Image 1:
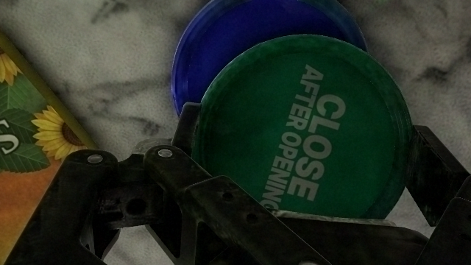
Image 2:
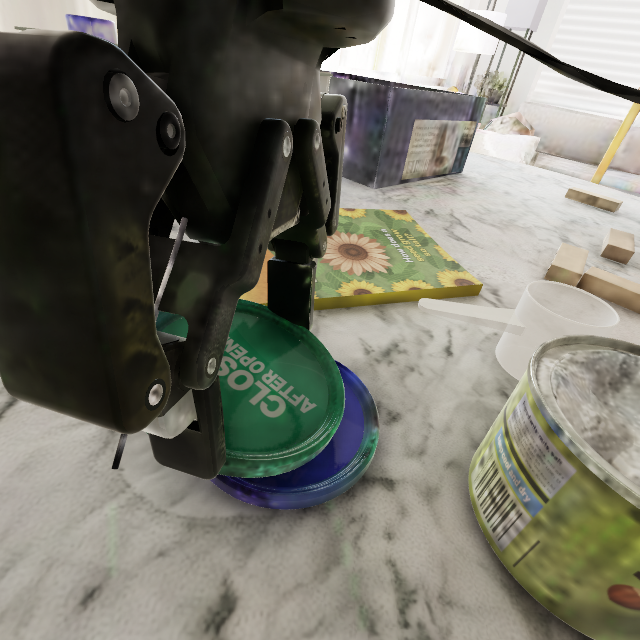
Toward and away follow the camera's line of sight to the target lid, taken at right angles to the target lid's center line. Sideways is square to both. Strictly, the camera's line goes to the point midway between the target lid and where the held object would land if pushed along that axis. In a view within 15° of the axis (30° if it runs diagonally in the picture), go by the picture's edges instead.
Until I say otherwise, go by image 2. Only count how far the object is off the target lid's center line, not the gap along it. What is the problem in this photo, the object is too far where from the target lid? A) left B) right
A
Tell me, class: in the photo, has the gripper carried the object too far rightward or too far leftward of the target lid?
It has carried it too far leftward.
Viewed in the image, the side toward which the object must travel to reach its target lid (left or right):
Right
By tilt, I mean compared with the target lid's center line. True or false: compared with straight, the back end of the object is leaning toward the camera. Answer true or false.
true
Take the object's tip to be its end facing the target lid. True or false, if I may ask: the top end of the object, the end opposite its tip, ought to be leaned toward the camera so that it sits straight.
False
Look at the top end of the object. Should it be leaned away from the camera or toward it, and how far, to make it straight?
Away from the camera, 2 degrees
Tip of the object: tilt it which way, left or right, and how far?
15° to the right
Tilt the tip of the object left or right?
Right
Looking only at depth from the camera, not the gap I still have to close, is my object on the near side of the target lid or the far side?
It's on the near side.
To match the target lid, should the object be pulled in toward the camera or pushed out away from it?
Pushed out
